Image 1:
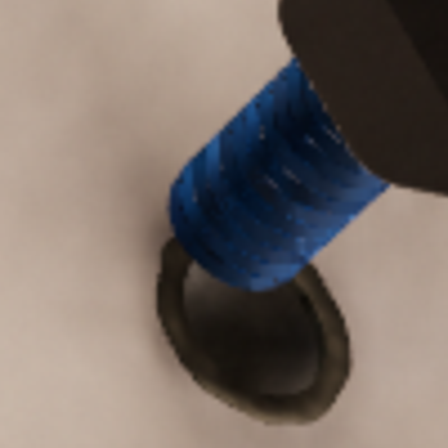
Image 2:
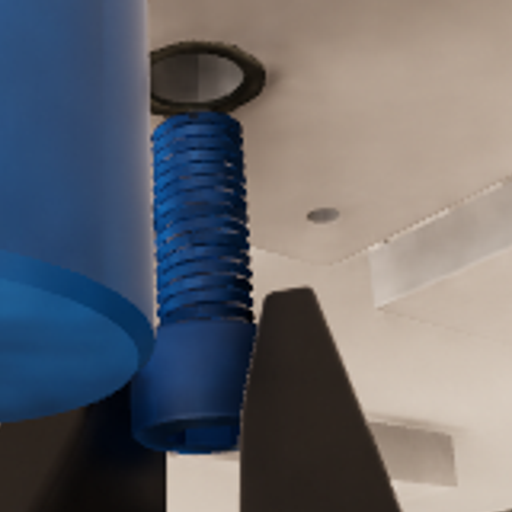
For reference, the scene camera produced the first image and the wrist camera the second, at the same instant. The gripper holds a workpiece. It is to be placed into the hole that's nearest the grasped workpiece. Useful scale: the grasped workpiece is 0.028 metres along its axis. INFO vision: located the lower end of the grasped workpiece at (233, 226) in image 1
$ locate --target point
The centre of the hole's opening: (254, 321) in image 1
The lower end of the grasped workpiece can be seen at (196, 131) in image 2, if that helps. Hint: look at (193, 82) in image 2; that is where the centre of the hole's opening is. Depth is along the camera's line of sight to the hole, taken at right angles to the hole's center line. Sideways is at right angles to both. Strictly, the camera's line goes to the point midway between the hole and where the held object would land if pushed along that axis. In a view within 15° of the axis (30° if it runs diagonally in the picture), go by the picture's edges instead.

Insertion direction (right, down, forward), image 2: [-0.04, -0.91, 0.41]
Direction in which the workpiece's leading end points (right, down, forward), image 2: [-0.04, -0.92, 0.39]
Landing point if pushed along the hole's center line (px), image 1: (209, 248)
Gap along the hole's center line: 2 mm
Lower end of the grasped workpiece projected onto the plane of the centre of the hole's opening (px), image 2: (195, 110)
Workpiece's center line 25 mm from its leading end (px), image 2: (208, 401)
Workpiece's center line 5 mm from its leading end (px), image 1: (284, 176)
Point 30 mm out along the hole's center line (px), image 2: (209, 417)
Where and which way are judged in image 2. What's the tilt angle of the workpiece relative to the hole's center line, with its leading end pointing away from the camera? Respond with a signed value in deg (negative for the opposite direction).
-1
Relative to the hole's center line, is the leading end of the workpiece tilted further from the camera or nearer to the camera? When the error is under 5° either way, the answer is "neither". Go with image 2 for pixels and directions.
neither
